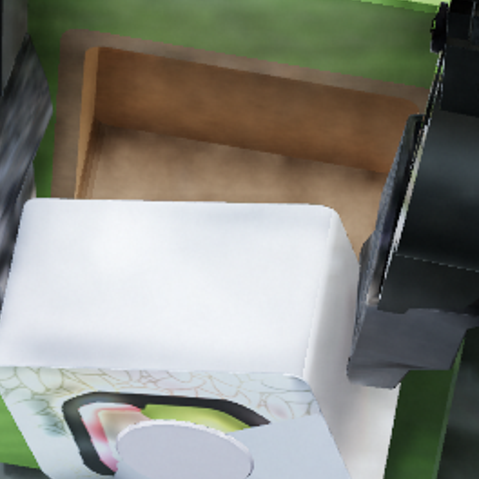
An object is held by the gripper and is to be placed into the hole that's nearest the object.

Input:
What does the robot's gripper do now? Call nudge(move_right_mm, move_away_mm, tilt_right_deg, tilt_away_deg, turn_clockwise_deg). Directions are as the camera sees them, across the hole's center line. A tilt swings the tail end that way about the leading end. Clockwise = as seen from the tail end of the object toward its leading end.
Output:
nudge(0.2, -0.2, 0, 0, 17)

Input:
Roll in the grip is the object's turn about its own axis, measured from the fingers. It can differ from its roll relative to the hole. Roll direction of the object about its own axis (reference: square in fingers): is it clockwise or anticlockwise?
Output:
anticlockwise

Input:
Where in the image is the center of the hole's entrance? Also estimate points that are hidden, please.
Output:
(242, 161)

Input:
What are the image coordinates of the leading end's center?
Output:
(216, 285)

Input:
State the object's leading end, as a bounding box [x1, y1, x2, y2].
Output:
[20, 194, 407, 373]

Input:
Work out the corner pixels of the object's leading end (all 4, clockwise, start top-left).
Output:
(20, 194), (335, 201), (407, 373), (106, 363)

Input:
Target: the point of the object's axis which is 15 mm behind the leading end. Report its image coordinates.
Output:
(195, 399)

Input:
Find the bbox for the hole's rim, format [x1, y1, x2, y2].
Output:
[73, 43, 421, 273]

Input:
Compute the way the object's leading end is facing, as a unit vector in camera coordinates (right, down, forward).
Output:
[0.16, -0.87, 0.47]

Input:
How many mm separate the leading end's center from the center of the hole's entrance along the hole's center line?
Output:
17 mm

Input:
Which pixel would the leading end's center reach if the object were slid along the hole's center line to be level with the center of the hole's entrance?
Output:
(240, 161)

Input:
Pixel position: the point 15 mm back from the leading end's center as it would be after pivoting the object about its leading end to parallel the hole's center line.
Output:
(195, 398)
